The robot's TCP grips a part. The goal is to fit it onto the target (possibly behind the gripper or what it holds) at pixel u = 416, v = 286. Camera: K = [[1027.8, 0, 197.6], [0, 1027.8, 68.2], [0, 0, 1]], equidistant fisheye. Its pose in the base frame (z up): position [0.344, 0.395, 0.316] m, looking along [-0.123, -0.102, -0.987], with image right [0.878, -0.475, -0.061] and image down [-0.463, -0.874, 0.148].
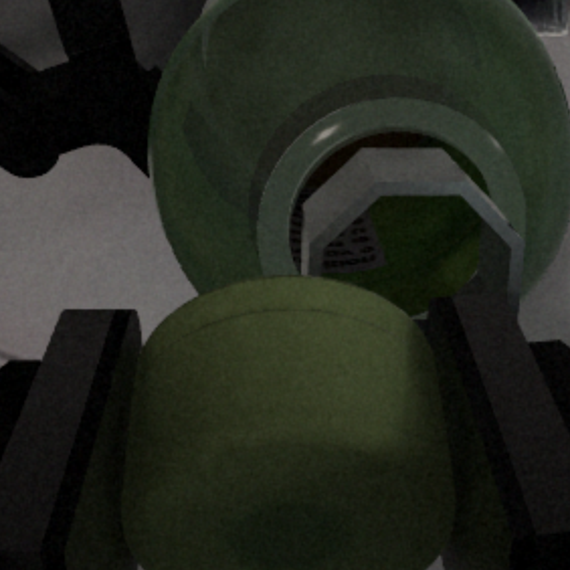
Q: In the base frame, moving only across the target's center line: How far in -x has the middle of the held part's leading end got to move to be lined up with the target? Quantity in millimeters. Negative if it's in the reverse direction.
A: -15.4
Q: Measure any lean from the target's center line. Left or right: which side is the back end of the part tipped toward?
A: Left
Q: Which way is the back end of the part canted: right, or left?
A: It's canted left.
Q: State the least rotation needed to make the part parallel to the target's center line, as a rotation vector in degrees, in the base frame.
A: [-17, 9, 0]
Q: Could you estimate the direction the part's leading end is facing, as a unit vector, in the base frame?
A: [0.15, 0.30, -0.94]
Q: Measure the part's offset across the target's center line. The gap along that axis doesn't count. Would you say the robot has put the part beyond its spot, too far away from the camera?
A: Yes
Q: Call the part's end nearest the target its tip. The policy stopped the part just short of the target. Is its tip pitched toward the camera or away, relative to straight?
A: Its tip is pitched toward the camera.
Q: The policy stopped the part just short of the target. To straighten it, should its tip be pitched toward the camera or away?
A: Its tip should be pitched away from the camera.
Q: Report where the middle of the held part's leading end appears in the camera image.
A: (285, 390)
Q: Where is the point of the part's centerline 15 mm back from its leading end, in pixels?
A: (288, 512)
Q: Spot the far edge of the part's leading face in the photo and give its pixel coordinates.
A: (313, 481)
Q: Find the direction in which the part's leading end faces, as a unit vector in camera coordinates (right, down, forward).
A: [0.05, -0.47, 0.88]
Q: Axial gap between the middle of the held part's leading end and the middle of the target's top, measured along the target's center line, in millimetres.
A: 8.1 mm
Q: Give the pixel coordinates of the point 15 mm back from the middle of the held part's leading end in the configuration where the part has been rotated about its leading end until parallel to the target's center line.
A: (288, 468)
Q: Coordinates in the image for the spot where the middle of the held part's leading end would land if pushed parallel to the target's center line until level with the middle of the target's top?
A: (284, 355)
